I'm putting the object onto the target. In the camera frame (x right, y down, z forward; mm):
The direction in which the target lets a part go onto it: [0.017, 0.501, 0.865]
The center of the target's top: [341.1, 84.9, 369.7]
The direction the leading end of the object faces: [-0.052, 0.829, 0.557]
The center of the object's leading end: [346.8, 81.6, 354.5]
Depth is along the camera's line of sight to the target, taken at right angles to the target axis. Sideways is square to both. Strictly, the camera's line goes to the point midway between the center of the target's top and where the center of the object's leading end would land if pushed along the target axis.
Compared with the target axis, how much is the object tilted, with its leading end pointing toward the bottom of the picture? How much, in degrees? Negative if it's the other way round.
+23

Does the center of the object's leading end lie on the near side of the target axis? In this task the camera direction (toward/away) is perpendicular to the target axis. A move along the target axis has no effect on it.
No

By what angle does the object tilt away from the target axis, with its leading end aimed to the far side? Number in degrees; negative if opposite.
-13

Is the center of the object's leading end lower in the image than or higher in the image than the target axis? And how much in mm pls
6.4 mm lower
